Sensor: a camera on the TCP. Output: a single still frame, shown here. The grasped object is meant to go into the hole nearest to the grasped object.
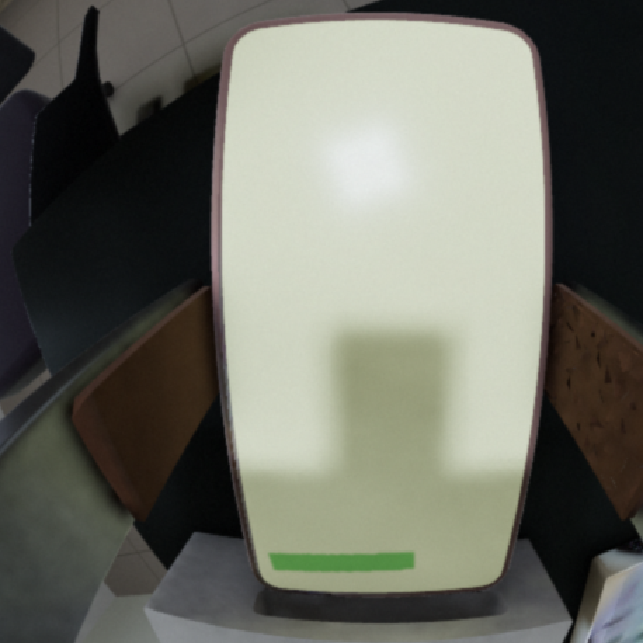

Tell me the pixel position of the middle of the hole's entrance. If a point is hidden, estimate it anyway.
(380, 609)

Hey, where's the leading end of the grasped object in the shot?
(379, 590)

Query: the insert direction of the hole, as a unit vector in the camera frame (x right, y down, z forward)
[-0.01, 0.99, 0.16]

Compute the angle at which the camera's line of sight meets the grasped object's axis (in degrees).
41.6

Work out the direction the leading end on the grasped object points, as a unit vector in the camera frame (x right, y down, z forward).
[0.00, 0.98, 0.19]

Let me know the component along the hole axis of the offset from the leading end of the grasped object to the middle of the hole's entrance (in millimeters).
5

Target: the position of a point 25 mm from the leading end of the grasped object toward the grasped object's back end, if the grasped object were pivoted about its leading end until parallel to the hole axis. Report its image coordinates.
(380, 530)

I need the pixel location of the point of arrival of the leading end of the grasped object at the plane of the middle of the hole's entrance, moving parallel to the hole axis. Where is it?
(379, 601)

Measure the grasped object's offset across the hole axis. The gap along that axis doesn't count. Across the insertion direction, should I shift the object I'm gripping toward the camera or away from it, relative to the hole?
I should shift it toward the camera.

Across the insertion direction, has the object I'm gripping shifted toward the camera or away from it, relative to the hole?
It has shifted away from the camera.

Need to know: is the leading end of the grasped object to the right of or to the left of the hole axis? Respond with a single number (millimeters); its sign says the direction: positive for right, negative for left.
-1

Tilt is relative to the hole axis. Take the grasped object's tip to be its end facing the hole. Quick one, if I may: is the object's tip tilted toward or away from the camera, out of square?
Away

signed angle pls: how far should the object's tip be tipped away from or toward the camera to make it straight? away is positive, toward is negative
-1.8°

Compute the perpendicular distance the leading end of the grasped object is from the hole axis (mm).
4
